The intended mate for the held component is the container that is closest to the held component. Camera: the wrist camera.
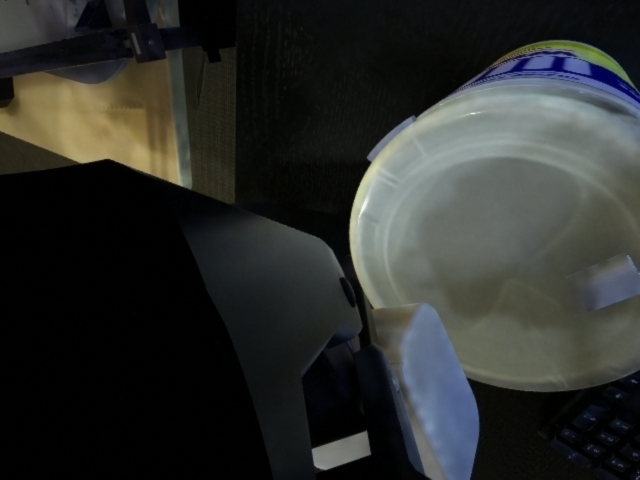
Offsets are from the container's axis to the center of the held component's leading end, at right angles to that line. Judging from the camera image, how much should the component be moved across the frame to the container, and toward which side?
17 mm toward the right

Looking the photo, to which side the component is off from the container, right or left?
Left

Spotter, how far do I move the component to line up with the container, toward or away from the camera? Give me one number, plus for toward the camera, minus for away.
+21 mm

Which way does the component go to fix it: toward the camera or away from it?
Toward the camera, 21 mm.
